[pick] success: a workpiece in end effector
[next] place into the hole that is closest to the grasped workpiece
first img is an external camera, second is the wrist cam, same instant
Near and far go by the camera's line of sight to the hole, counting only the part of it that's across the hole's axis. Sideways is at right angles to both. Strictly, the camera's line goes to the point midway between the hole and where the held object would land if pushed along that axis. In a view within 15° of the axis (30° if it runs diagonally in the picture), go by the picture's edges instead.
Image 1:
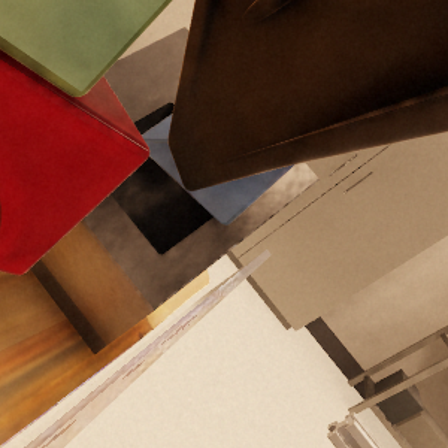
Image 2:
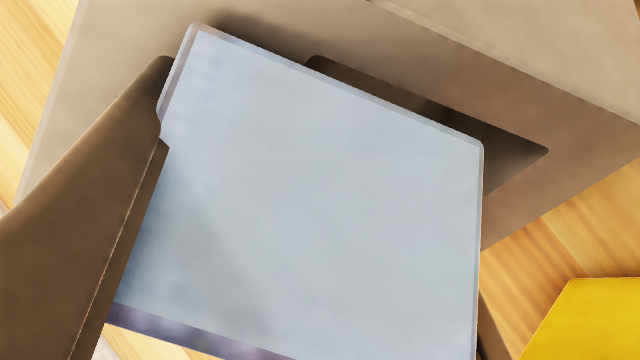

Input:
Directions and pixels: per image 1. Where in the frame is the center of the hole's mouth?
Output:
(166, 173)
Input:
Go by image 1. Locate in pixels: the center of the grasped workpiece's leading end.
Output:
(212, 156)
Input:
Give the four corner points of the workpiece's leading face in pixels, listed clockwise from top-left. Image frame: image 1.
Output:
(132, 142), (201, 93), (284, 168), (224, 229)
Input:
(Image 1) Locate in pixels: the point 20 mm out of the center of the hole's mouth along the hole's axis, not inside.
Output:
(204, 123)
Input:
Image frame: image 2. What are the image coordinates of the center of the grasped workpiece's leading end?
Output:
(295, 152)
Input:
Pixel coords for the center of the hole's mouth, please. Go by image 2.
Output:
(367, 173)
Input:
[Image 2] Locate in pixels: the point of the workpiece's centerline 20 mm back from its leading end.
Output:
(252, 326)
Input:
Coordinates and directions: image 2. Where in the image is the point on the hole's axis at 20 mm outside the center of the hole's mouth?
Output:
(368, 333)
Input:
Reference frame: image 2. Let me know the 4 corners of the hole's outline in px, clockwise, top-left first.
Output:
(313, 52), (552, 149), (402, 253), (203, 194)
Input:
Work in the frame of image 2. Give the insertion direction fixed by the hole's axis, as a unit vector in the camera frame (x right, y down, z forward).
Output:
[0.03, -0.83, 0.55]
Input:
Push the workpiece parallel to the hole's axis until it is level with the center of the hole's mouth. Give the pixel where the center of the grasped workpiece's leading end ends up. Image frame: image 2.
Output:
(297, 129)
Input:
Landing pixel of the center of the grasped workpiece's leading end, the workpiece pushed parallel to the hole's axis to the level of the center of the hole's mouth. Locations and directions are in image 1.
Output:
(206, 163)
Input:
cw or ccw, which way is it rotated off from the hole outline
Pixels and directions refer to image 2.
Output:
ccw
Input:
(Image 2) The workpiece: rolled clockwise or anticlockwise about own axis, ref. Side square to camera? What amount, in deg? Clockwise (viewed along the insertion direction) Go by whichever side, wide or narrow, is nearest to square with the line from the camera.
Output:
clockwise, 12°
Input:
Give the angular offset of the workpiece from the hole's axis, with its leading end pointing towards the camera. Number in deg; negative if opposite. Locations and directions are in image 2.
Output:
-1
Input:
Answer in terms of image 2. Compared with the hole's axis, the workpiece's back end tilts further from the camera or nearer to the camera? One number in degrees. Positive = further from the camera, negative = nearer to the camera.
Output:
-1
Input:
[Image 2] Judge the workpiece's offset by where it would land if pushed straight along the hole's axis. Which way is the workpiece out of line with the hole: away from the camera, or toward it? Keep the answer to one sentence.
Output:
It is out of line toward the camera.
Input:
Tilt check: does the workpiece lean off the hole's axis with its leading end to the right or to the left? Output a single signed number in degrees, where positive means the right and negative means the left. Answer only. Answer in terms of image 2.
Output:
8
